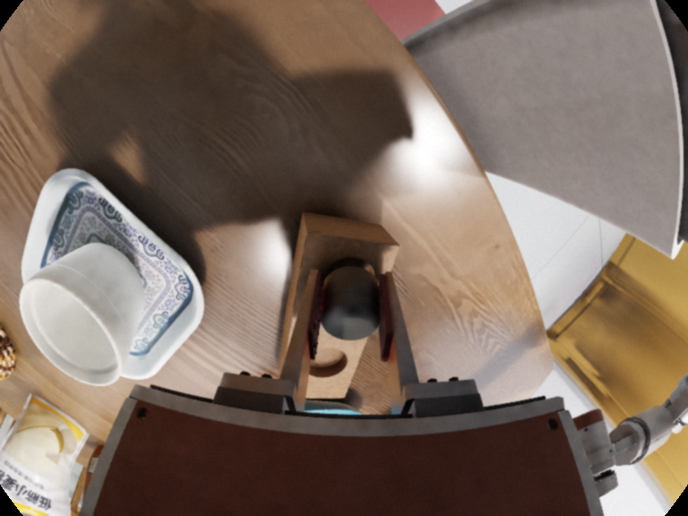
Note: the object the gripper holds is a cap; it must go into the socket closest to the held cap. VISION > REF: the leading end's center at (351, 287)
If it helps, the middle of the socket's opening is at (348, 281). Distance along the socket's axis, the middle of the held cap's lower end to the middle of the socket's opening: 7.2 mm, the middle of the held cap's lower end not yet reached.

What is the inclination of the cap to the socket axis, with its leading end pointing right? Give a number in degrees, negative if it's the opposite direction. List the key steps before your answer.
Leading end at (351, 287)
20 mm back along its center line: (350, 314)
If it were straight, that would be at (359, 308)
The difference has a component of 10.6 px left
At about 1.95 px/mm, that's 10.6 / 1.95 = 5.4 mm
Its tail end leans asin(5.4 / 20) = 16° that way, so its leading end points right
Answer: 16
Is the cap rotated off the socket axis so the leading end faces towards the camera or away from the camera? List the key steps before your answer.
Leading end at (351, 287)
20 mm back along its center line: (350, 314)
If it were straight, that would be at (359, 308)
The difference has a component of 2.7 px away from the camera
At about 1.49 px/mm, that's 2.7 / 1.49 = 1.8 mm
Its tail end leans asin(1.8 / 20) = 5° that way, so its leading end points towards the camera
Answer: Towards
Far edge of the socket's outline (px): (356, 301)
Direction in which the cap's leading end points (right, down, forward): [0.03, -0.60, 0.80]
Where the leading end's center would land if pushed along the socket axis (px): (348, 281)
